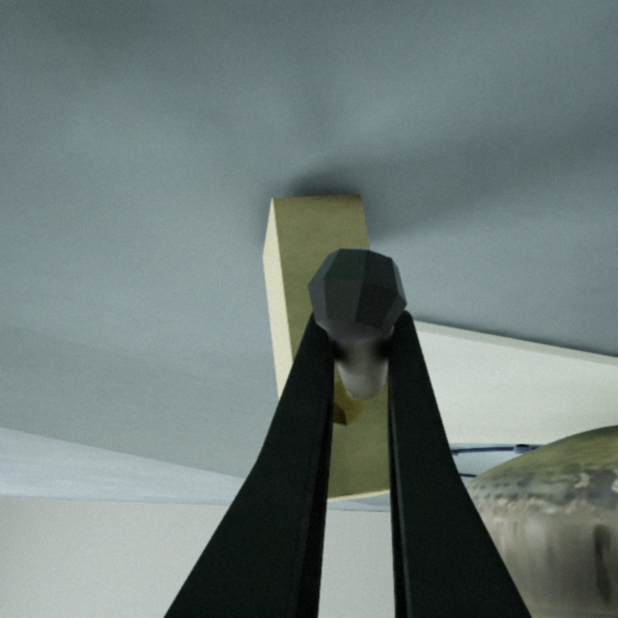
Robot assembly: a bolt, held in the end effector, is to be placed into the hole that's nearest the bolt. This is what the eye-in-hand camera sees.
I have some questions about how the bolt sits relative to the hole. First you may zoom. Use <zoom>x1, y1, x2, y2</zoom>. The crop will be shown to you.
<zoom>290, 280, 460, 450</zoom>
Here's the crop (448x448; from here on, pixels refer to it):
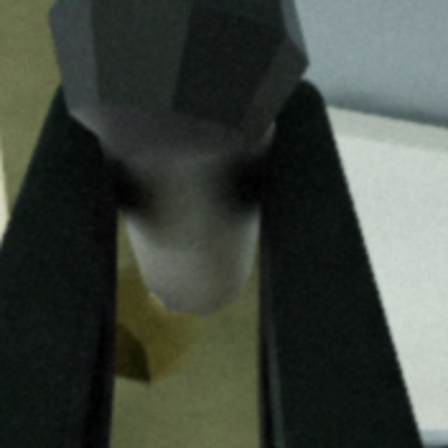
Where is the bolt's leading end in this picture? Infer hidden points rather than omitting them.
(196, 260)
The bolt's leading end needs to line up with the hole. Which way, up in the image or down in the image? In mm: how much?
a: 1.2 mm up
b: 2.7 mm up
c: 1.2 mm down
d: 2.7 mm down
d
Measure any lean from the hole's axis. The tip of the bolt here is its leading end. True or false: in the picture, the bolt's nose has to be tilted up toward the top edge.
False
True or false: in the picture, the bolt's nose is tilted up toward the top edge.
True
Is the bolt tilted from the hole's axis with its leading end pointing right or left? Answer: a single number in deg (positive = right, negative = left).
13.1
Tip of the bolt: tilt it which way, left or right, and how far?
13.1° to the left
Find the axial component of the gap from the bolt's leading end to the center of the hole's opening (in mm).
18.2
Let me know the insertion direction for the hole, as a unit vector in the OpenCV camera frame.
[-0.13, 0.33, 0.93]
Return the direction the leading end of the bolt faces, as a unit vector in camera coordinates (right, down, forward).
[0.10, 0.25, 0.96]
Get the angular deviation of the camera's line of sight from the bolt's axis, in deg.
8.3
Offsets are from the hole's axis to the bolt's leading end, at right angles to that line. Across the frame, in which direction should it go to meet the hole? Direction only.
left
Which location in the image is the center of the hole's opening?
(143, 322)
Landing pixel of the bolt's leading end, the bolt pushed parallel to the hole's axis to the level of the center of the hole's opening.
(160, 298)
